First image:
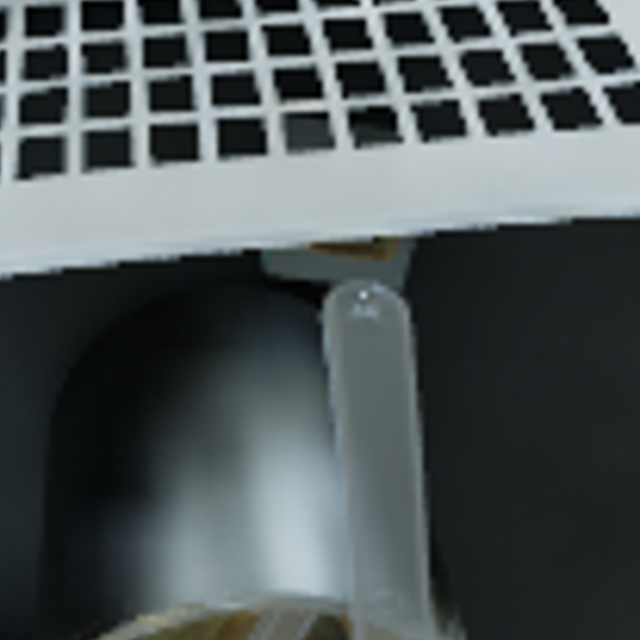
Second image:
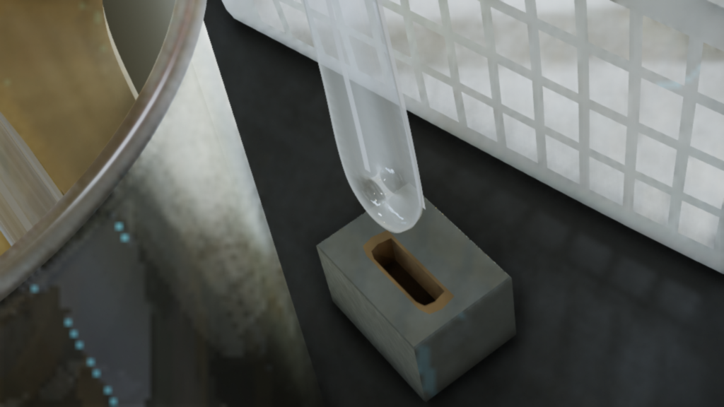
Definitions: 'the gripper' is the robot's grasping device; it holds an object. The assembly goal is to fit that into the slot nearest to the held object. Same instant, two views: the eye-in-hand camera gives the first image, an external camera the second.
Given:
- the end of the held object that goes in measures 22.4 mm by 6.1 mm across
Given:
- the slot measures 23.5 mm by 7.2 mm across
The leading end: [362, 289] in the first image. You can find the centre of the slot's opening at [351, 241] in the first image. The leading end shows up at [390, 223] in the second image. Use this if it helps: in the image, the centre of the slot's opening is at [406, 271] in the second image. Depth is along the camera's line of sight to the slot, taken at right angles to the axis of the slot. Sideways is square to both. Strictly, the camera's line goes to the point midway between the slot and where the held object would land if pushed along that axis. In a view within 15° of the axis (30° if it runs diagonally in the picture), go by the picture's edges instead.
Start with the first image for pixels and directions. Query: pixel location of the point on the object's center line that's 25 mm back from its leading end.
[367, 334]
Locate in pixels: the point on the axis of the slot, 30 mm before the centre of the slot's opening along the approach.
[366, 297]
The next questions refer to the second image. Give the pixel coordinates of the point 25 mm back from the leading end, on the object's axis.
[373, 146]
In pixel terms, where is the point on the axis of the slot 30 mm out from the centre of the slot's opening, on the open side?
[391, 198]
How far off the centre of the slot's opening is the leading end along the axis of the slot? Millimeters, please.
22.4 mm
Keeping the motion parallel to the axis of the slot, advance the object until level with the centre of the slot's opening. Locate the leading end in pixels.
[401, 277]
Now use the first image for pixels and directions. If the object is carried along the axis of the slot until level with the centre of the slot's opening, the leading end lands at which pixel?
[351, 248]
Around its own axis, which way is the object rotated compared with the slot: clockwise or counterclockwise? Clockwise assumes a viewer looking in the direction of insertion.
Counterclockwise
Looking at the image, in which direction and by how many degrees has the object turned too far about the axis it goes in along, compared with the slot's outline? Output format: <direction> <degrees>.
counterclockwise 6
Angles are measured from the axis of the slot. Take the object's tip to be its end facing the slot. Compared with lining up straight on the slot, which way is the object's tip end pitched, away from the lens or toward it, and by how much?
Away from the lens, 6°
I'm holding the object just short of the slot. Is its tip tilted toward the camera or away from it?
Away from the camera.
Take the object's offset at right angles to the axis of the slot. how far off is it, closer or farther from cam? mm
farther, 1.8 mm
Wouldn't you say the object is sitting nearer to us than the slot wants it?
No
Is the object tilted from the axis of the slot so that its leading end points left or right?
Right
